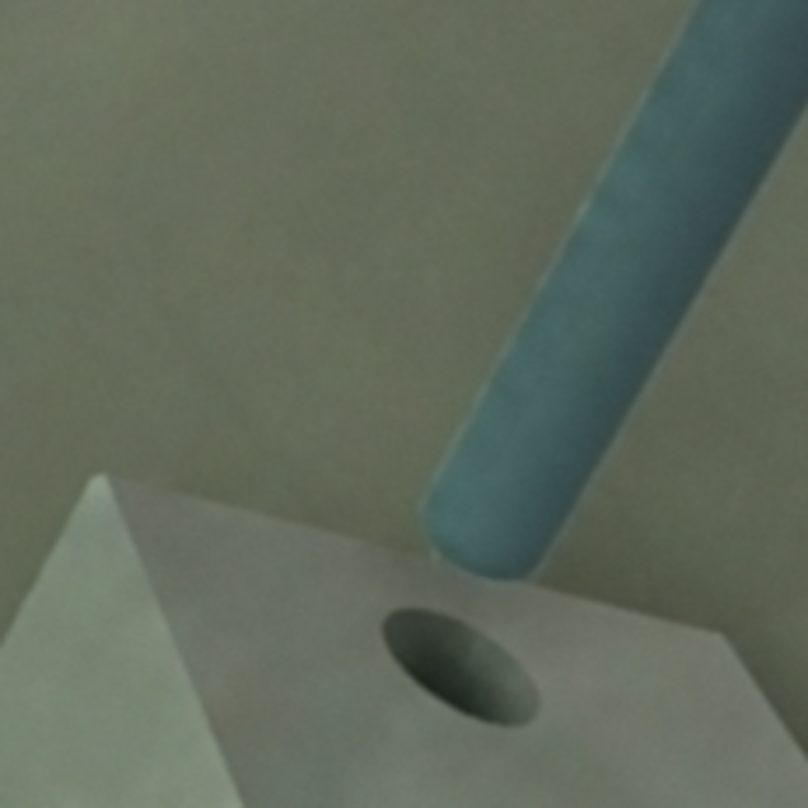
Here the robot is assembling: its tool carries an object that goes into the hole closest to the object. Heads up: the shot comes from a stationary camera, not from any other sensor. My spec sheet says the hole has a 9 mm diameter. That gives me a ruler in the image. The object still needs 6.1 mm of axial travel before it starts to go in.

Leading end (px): [472, 552]
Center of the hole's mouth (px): [462, 666]
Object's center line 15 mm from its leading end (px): [616, 296]
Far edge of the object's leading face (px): [488, 526]
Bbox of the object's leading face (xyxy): [409, 509, 533, 596]
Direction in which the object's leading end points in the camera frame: [-0.44, 0.78, 0.45]
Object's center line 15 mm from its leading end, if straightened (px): [631, 297]
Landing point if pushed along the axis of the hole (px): [411, 648]
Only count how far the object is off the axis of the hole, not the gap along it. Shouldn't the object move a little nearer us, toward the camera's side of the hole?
No
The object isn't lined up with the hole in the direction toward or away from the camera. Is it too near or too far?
Too near
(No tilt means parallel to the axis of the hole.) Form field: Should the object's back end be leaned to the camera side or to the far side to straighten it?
The back end should be leaned 4° to the far side.
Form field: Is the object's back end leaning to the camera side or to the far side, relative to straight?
The back end leans 4° to the camera side.
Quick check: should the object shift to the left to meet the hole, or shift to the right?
It should shift to the right.
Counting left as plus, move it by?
-2.6 mm
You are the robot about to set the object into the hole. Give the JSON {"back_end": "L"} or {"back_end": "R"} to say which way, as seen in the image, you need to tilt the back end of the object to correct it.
{"back_end": "R"}
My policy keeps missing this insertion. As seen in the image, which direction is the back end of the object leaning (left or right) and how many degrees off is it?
Left, 2 degrees
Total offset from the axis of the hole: 2.9 mm
